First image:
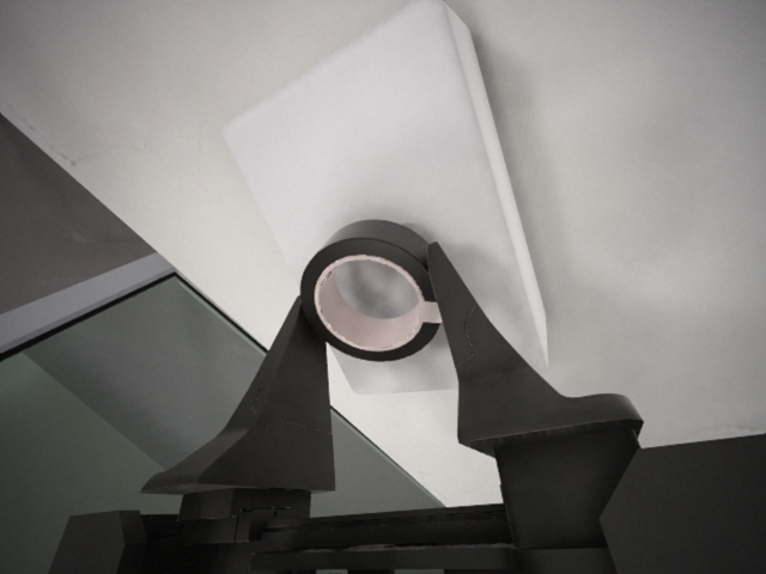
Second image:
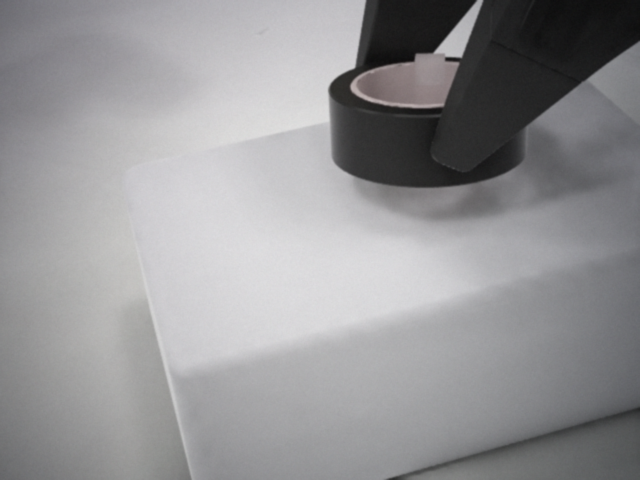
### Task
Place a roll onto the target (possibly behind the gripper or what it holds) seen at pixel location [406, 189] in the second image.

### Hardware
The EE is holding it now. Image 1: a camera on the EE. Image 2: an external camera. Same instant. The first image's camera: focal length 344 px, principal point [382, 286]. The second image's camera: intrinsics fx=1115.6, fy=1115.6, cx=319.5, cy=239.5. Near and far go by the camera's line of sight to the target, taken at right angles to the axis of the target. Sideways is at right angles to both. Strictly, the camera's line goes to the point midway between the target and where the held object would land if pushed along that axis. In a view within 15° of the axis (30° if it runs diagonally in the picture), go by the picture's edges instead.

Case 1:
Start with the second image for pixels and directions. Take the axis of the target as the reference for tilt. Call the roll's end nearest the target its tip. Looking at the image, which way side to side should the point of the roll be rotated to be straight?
Right
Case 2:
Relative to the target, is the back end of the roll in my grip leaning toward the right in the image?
Yes
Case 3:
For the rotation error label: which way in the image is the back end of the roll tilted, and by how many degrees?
Right, 3°
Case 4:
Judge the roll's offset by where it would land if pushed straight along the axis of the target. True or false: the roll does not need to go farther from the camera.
True
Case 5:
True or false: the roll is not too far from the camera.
False
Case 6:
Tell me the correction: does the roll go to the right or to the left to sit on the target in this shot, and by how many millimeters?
To the left, 6.7 millimeters
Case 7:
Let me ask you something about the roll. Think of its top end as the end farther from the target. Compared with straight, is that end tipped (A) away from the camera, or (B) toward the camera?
A
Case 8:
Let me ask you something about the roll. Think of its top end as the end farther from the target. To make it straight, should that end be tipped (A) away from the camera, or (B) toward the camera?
B
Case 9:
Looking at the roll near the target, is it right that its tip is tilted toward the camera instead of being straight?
Yes
